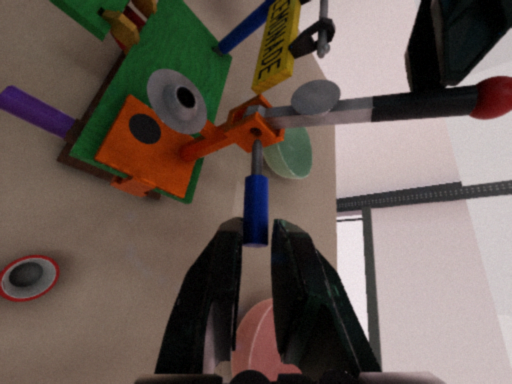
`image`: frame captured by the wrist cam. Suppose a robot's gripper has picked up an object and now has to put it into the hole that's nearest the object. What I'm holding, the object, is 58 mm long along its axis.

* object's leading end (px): [257, 140]
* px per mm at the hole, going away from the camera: 1.1
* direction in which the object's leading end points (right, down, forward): [0.02, -0.92, 0.38]
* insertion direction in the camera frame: [0.16, -0.91, 0.39]
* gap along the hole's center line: 5 mm
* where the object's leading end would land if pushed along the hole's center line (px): [258, 133]

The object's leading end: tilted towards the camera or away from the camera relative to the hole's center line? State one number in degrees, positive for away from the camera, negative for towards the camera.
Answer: 0

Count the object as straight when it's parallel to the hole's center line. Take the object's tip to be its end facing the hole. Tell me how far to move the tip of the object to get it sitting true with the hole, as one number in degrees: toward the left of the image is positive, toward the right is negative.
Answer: -8°

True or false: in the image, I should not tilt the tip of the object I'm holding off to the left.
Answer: True

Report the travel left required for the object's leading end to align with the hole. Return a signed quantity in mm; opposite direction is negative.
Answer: 2
